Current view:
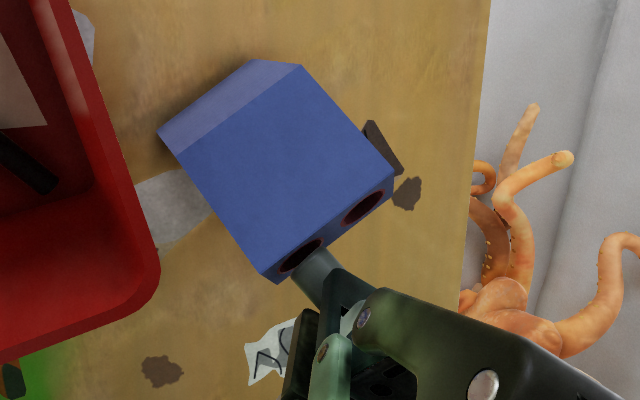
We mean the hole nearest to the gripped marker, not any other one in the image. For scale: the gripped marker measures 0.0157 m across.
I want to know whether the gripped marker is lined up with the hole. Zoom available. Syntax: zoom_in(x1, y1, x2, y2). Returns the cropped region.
zoom_in(240, 200, 340, 300)
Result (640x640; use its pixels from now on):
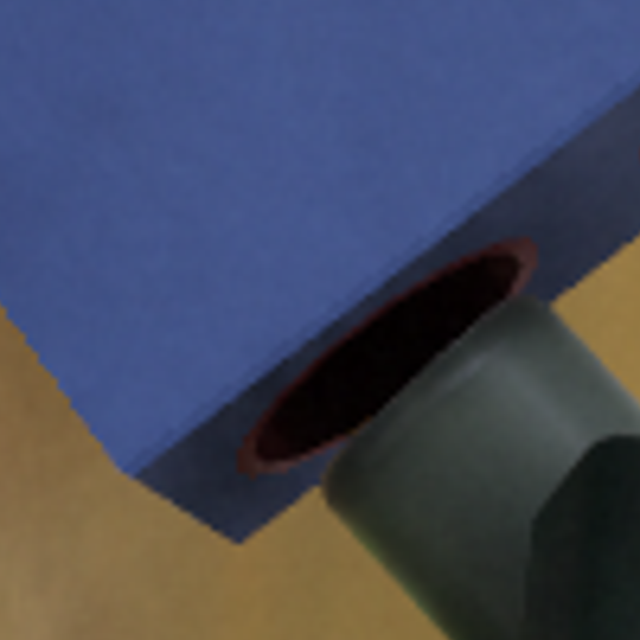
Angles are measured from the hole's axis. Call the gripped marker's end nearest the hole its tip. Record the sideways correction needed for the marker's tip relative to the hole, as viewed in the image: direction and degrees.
Right, 5°
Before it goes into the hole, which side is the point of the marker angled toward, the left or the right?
It's angled toward the left.
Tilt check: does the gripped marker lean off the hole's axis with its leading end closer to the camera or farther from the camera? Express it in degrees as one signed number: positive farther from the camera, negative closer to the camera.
-12
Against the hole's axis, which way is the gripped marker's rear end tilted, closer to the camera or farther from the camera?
Farther
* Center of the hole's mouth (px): (389, 359)
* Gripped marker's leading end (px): (415, 381)
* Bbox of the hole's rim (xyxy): [255, 252, 520, 464]
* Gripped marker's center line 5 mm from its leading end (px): (479, 450)
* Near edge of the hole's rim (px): (364, 325)
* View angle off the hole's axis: 76 deg
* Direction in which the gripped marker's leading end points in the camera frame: [-0.68, -0.73, 0.09]
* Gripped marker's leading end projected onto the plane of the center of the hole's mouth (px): (395, 354)
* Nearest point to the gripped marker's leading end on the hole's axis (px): (410, 385)
